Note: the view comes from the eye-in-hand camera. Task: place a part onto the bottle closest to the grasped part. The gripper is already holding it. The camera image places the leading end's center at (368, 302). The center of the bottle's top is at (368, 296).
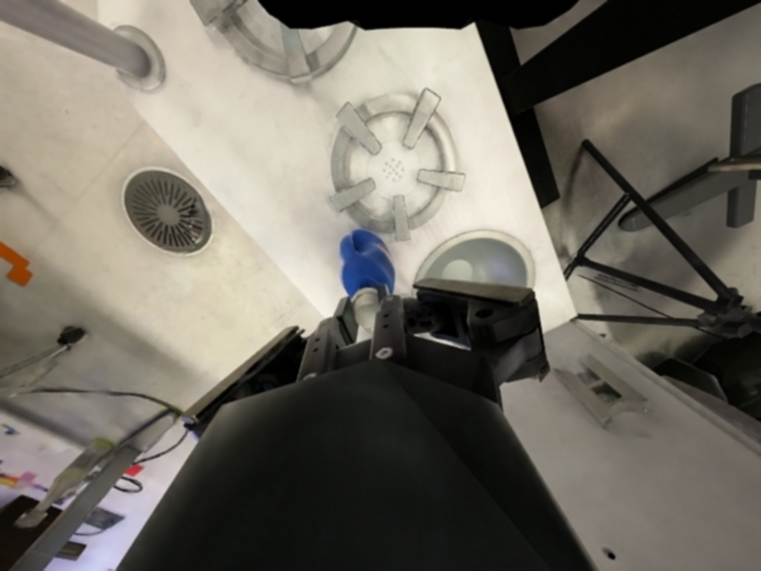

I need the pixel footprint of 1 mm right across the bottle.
1.2

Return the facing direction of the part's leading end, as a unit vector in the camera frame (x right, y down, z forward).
[-0.05, -0.35, 0.94]

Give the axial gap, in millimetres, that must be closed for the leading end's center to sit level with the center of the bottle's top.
11 mm

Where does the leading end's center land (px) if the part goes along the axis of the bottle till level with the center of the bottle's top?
(368, 295)

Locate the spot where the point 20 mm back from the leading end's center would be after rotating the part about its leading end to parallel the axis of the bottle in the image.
(368, 315)

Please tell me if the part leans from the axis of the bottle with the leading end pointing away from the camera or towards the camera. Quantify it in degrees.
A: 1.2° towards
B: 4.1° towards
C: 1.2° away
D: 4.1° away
D

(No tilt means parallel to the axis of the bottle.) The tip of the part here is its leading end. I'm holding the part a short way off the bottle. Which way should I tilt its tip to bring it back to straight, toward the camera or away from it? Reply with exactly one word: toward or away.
toward

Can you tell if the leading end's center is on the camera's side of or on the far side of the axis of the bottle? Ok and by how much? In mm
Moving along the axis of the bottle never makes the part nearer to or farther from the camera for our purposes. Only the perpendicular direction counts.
Camera's side, 1 mm

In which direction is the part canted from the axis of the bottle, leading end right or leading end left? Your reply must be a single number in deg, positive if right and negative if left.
-0.5
